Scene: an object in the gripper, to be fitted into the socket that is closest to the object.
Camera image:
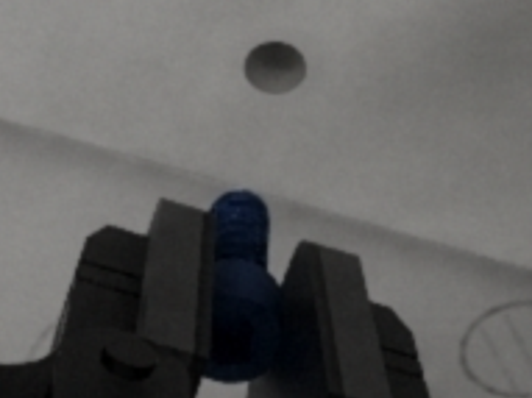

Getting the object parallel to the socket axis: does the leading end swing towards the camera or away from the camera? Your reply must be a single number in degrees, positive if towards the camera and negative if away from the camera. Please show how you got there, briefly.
Leading end at (239, 216)
20 mm back along its center line: (232, 302)
If it were straight, that would be at (232, 320)
The difference has a component of 17.3 px towards the camera
At about 6.35 px/mm, that's 17.3 / 6.35 = 2.7 mm
Its rear end leans asin(2.7 / 20) = 8° that way, so its leading end points away from the camera
So: +8
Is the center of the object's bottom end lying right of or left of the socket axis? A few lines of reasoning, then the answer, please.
Leading end at (239, 216), socket at (275, 68)
Gap along the axis ≈ 31.0 mm
Pushed straight in, it lands at (248, 86)
Its miss has a component of 26.1 px left
Scale that way ≈ 6.79 px/mm
Offset = 26.1 / 6.79 = 3.8 mm
So: left
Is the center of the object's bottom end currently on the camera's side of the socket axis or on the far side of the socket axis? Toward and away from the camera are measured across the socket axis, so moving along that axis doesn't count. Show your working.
Leading end at (239, 216), socket at (275, 68)
Gap along the axis ≈ 31.0 mm
Pushed straight in, it lands at (248, 86)
Its miss has a component of 18.7 px away from the camera
Scale that way ≈ 5.69 px/mm
Offset = 18.7 / 5.69 = 3.3 mm
So: far side
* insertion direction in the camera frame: [0.04, -0.53, 0.85]
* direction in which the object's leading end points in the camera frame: [0.04, -0.41, 0.91]
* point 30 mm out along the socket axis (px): (270, 193)
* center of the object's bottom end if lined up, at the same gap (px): (270, 198)
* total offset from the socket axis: 5.1 mm
